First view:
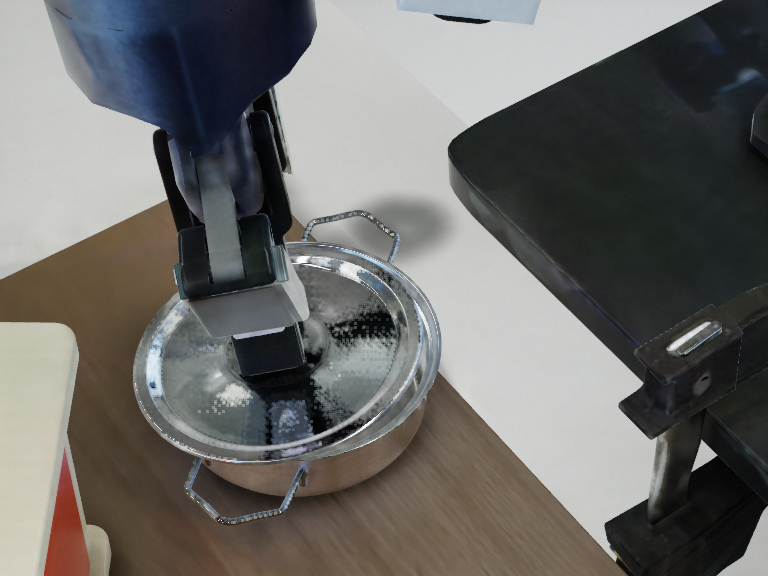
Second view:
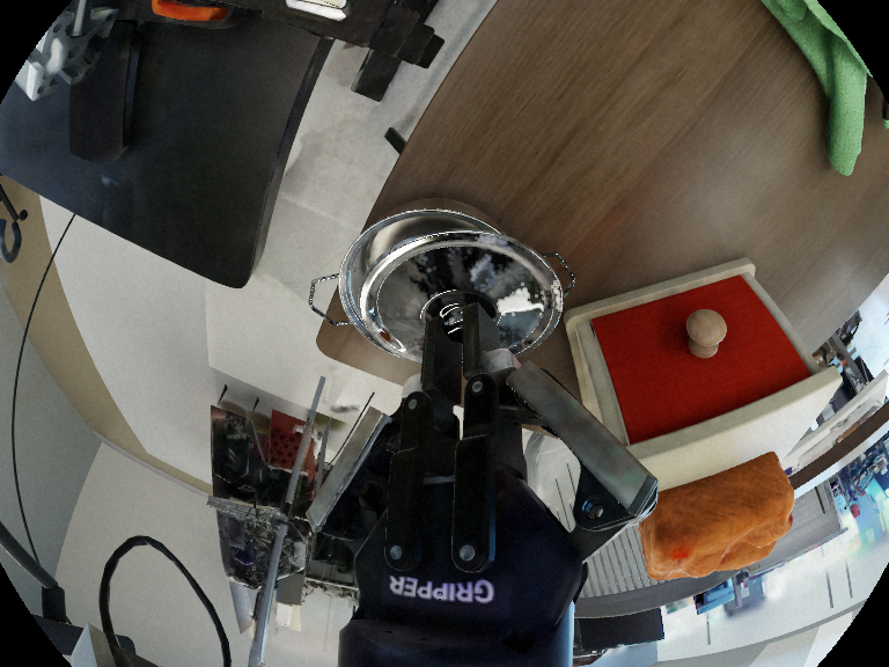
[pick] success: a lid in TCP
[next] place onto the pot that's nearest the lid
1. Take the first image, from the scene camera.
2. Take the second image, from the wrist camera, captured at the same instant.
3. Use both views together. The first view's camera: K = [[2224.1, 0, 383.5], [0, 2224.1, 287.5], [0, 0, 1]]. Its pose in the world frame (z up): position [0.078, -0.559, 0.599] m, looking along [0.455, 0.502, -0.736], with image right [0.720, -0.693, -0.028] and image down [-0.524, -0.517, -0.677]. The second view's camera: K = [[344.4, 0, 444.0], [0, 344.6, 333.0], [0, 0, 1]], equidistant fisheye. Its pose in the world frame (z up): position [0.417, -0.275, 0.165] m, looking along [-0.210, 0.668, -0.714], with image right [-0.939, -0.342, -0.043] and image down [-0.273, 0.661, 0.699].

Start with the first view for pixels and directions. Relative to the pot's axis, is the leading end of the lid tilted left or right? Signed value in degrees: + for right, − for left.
+7

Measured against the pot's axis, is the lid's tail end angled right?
no

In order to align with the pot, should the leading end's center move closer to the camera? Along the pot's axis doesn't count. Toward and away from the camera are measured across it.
no

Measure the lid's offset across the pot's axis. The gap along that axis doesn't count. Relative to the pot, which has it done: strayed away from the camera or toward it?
toward

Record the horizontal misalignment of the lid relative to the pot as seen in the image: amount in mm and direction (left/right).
6.3 mm left

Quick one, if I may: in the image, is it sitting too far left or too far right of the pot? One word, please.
left

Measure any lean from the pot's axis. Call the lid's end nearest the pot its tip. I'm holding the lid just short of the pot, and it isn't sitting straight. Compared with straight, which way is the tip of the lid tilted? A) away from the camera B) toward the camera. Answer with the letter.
B

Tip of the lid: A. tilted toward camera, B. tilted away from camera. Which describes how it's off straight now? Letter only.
A
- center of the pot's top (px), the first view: [296, 345]
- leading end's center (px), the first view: [278, 355]
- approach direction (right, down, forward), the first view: [0.03, 0.68, 0.74]
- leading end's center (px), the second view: [460, 311]
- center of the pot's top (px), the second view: [433, 299]
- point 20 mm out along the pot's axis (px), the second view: [430, 327]
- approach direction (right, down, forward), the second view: [0.04, -0.70, 0.71]
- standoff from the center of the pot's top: 9.9 mm
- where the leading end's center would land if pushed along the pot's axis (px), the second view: [460, 299]
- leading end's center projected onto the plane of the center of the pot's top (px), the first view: [280, 374]

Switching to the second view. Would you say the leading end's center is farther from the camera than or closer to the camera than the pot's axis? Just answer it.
closer

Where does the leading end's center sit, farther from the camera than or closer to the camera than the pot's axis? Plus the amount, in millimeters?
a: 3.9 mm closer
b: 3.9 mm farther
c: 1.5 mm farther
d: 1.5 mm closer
d
